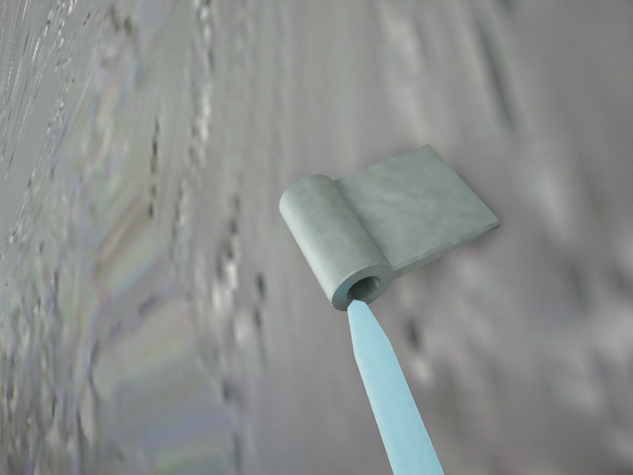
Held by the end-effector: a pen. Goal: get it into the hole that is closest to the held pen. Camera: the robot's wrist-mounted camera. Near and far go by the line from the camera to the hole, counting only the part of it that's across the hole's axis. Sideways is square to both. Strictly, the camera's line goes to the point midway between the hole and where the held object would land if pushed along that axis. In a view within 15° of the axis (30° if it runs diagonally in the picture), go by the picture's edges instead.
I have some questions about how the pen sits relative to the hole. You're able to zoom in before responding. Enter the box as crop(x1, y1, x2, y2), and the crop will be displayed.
crop(280, 250, 470, 440)
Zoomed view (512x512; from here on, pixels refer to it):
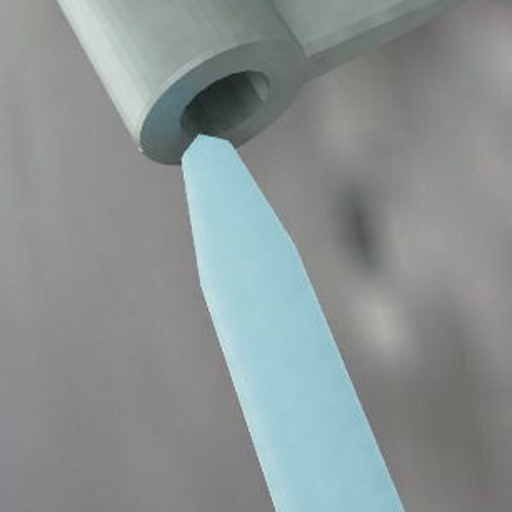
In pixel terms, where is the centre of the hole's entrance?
(225, 105)
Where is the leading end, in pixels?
(199, 133)
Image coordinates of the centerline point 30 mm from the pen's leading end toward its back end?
(325, 474)
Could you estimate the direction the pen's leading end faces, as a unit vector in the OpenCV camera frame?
[-0.25, -0.73, 0.63]
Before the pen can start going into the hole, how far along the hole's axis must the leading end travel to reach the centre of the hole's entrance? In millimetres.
1 mm
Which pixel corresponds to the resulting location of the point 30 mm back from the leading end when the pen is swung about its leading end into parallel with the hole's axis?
(387, 452)
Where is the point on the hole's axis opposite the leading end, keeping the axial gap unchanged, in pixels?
(231, 115)
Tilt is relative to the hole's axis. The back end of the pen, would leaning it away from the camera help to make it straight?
Yes
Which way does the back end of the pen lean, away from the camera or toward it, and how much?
Toward the camera, 4 degrees.
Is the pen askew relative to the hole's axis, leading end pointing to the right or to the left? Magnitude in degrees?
Right, 9°
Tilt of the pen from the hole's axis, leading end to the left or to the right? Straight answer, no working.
Right
